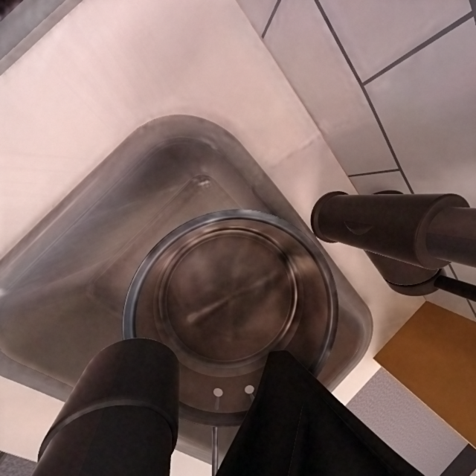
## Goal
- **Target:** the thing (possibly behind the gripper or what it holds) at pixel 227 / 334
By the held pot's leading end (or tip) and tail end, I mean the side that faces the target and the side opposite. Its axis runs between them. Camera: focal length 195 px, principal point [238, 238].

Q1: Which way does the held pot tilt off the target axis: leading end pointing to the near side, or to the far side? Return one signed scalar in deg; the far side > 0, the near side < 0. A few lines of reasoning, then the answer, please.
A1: Leading end at [231, 298]
20 mm back along its center line: [237, 310]
If it were straight, that would be at [240, 317]
The difference has a component of 6.7 px to the near side
At about 1.71 px/mm, that's 6.7 / 1.71 = 3.9 mm
Its tail end leans asin(3.9 / 20) = 11° that way, so its leading end points to the far side
So: +11

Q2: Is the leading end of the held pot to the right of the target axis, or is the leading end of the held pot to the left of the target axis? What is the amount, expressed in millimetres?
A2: Right, 10.4 mm

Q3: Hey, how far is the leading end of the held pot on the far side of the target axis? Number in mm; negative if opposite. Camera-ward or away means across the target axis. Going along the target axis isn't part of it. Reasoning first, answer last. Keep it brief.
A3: Leading end at [231, 298], target at [227, 334]
Gap along the axis ≈ 9.9 mm
Pushed straight in, it lands at [228, 290]
Its miss has a component of 39.7 px to the near side
Scale that way ≈ 1.3 px/mm
Offset = 39.7 / 1.3 = 30.5 mm
So: -30.5

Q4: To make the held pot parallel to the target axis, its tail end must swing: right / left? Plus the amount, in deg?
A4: Right, 1°
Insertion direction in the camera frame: [-0.25, -0.20, 0.95]
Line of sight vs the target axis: 39°
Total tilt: 11°
